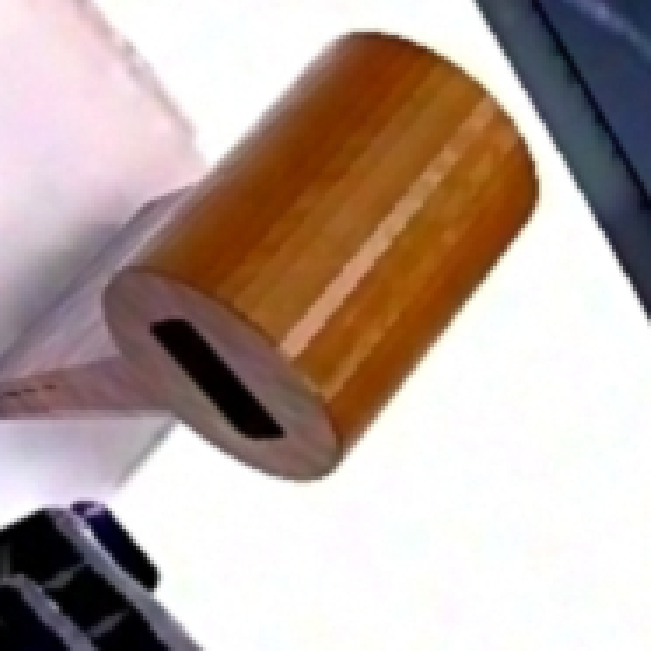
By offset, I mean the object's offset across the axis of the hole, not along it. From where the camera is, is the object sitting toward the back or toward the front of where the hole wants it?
back
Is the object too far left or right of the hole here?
right
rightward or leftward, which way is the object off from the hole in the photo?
rightward
